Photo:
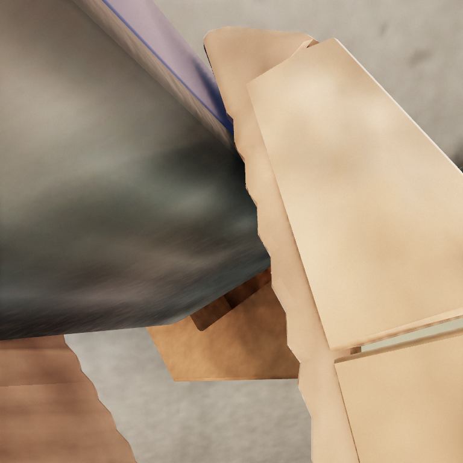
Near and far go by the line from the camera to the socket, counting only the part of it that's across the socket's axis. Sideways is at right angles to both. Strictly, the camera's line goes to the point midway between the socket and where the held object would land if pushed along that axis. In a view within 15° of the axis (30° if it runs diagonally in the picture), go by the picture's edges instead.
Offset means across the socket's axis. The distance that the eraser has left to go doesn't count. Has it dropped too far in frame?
Yes

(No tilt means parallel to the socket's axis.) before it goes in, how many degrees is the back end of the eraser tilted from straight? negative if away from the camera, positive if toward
+3°

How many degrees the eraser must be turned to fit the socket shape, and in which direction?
6° counterclockwise

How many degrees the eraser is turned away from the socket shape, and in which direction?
6° clockwise

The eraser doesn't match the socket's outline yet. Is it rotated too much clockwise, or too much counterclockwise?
It's rotated too much clockwise.

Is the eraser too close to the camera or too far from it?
Too far
